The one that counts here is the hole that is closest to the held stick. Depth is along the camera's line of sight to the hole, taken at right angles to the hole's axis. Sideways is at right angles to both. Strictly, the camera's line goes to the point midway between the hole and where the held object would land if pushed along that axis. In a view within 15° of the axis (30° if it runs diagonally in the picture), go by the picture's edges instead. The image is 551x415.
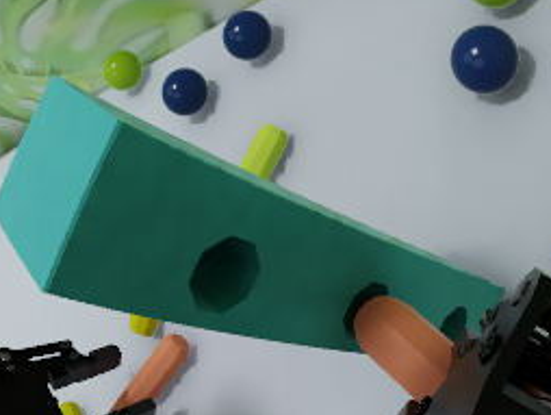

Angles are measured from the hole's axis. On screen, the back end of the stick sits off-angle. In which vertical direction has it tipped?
Down
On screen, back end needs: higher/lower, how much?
Higher, 10.3°
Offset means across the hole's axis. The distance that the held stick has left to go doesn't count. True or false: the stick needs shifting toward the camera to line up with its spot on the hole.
False
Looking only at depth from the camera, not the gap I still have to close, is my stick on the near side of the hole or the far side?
It's on the near side.
